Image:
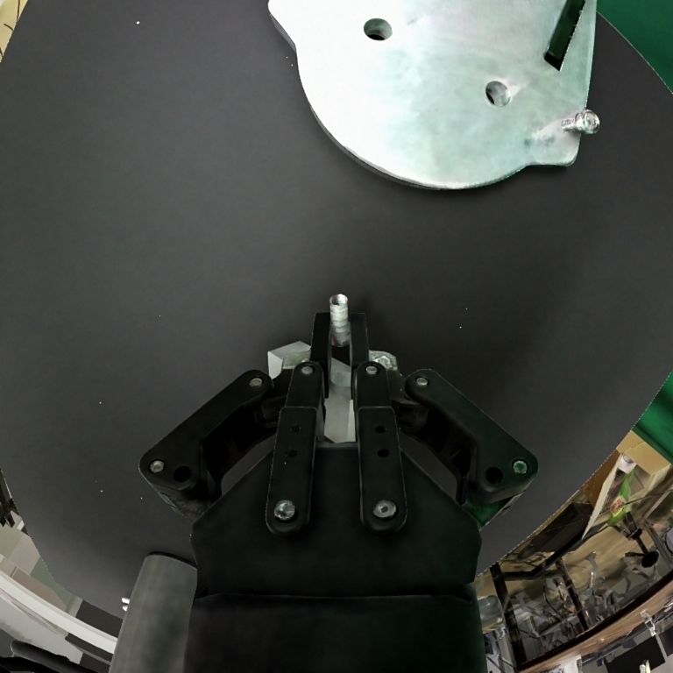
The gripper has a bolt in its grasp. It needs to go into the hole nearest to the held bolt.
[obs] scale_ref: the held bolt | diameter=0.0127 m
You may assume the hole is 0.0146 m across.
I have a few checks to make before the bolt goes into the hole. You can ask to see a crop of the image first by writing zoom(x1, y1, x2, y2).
zoom(260, 240, 410, 390)
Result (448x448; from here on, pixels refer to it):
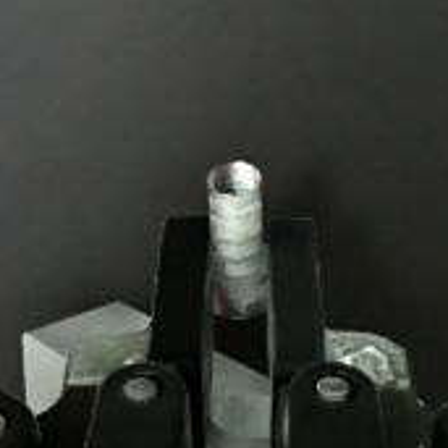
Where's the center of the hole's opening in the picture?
(252, 415)
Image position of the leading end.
(239, 294)
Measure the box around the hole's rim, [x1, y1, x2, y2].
[210, 394, 295, 437]
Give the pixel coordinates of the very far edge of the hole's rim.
(253, 394)
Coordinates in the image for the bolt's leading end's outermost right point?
(278, 294)
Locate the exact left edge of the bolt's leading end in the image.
(200, 294)
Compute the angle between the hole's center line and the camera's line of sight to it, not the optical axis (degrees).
59
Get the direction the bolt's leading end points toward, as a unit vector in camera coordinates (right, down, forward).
[0.04, 0.72, 0.70]
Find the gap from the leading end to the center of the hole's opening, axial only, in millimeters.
22
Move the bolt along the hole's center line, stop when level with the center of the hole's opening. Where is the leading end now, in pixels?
(233, 408)
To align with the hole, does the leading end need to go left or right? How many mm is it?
3 mm right
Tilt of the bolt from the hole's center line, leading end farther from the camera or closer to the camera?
farther
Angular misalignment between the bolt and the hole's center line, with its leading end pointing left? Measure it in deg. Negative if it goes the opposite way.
-3
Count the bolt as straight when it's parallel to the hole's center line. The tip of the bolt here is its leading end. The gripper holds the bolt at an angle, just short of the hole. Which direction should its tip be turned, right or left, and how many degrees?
Left, 3 degrees
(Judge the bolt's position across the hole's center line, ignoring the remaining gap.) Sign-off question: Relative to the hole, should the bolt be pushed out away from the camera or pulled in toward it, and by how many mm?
In toward the camera, 2 mm
